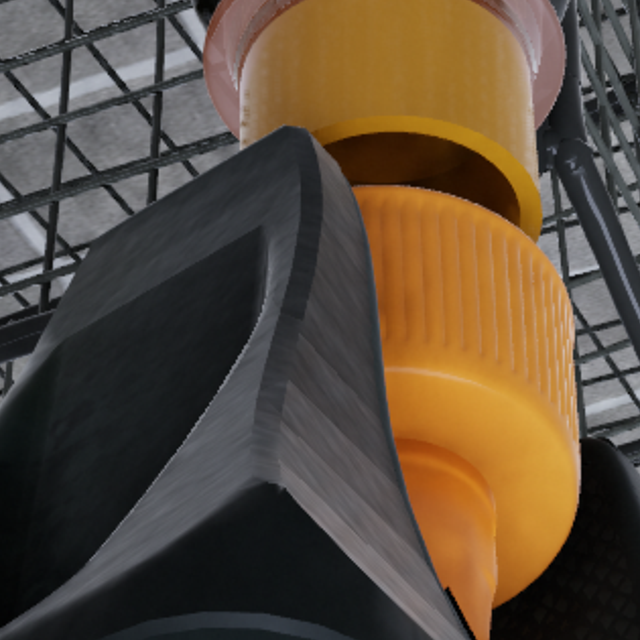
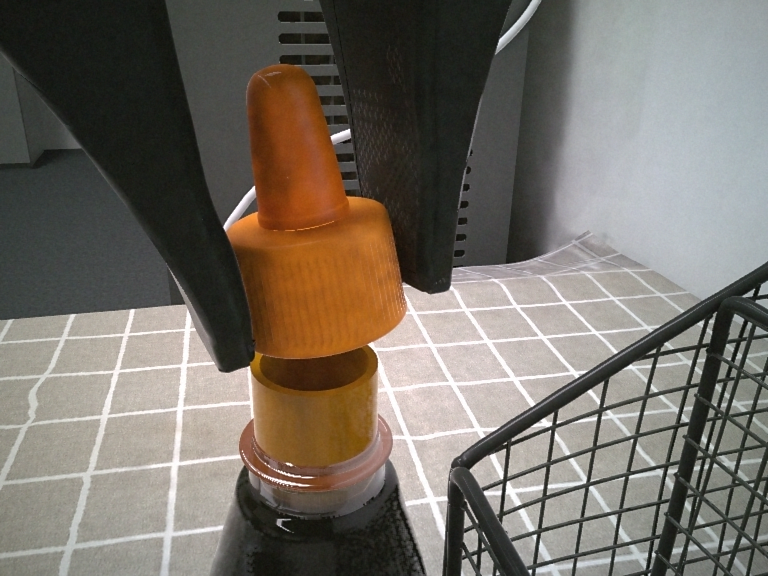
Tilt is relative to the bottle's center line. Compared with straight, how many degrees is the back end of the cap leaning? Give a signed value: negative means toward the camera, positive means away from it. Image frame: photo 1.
-9.2°
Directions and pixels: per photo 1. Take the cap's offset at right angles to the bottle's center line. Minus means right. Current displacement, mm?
1.6 mm
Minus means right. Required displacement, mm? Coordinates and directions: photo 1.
-1.6 mm
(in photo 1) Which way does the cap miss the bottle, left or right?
left
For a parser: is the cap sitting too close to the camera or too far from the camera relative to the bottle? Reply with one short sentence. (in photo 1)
It is too far from the camera.
